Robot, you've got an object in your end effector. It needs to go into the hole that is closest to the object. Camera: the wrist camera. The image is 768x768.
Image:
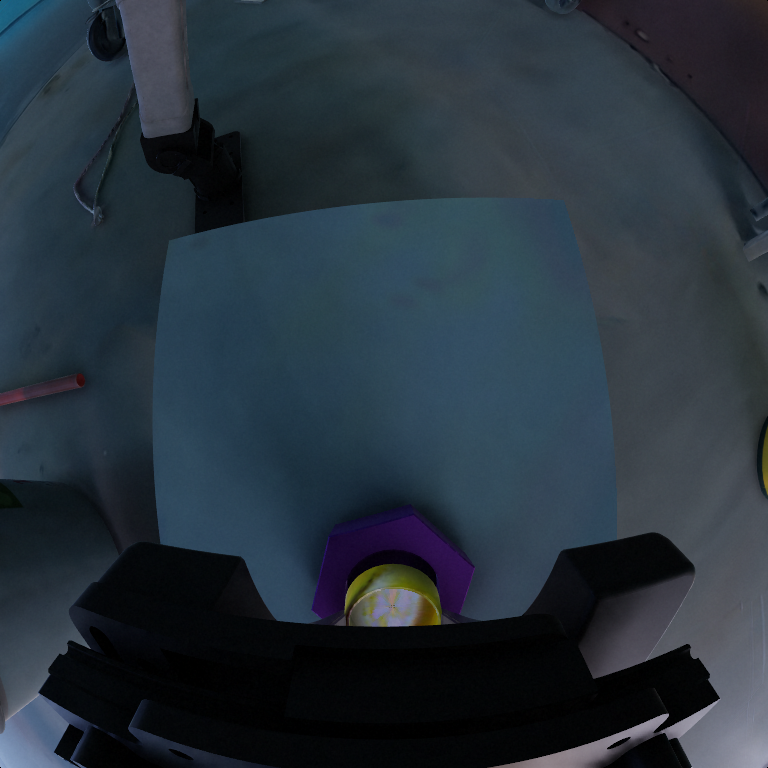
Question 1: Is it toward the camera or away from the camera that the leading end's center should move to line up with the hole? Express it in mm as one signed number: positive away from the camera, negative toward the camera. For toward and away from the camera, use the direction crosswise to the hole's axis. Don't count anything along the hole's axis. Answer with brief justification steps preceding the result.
Leading end at (392,603), hole at (392,592)
Gap along the axis ≈ 4.3 mm
Pushed straight in, it lands at (392,599)
Its miss has a component of 6.5 px away from the camera
Scale that way ≈ 2.05 px/mm
Offset = 6.5 / 2.05 = 3.2 mm
Answer: -3.2
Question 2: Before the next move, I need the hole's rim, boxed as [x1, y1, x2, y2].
[345, 549, 439, 631]
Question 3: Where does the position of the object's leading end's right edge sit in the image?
(439,600)
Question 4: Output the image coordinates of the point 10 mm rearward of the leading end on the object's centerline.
(393,615)
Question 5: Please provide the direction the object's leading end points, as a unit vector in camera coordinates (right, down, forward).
[-0.01, 0.06, 1.00]
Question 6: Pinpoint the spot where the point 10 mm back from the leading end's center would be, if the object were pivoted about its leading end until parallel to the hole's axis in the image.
(392,614)
